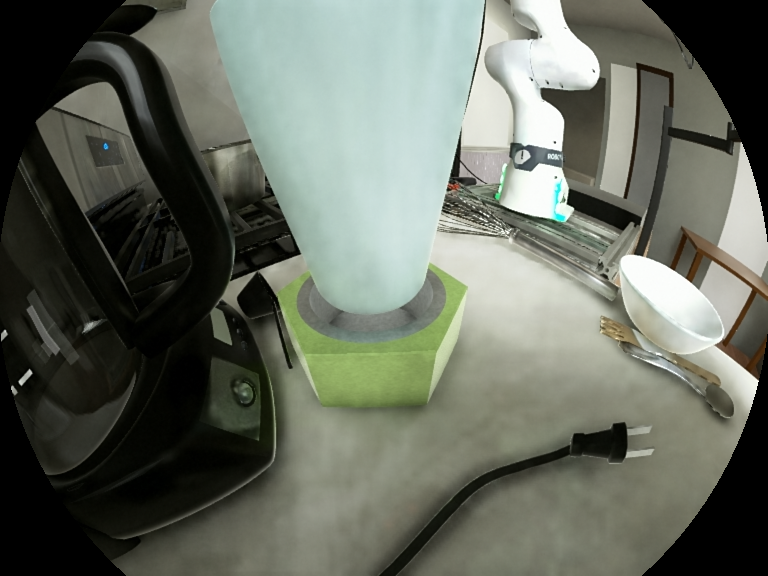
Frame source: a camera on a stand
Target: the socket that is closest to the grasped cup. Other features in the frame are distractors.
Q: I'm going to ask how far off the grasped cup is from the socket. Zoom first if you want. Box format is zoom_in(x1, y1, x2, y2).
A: zoom_in(160, 0, 610, 450)
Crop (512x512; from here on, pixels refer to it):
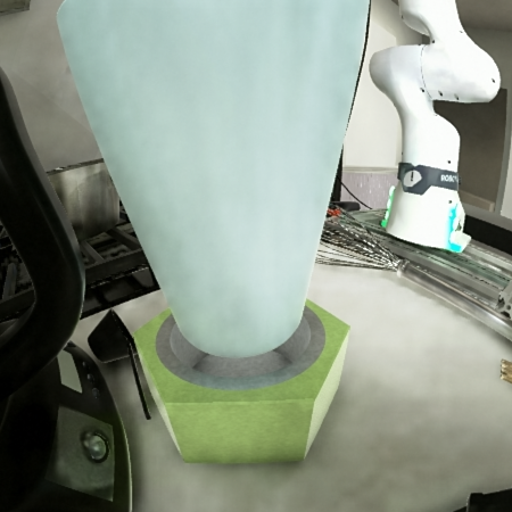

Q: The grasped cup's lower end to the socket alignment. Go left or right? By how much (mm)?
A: 0.4 mm left

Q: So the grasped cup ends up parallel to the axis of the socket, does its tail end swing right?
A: yes

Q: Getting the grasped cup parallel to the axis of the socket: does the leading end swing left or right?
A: left

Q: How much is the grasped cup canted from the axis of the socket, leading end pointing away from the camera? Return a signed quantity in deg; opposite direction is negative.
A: 12

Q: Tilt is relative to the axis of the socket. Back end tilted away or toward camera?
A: toward

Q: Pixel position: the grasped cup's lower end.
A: [239, 312]

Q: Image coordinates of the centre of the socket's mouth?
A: [239, 328]

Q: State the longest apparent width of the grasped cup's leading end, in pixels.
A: 119

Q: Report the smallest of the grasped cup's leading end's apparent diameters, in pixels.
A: 82

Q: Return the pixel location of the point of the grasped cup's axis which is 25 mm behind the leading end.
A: [235, 268]

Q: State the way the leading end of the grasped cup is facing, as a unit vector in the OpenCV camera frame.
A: [0.04, 0.69, 0.72]

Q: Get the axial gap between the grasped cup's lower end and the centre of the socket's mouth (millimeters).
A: 9.2

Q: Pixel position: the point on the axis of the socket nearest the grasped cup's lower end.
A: [238, 312]

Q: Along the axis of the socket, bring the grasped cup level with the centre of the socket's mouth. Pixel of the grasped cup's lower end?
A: [240, 328]
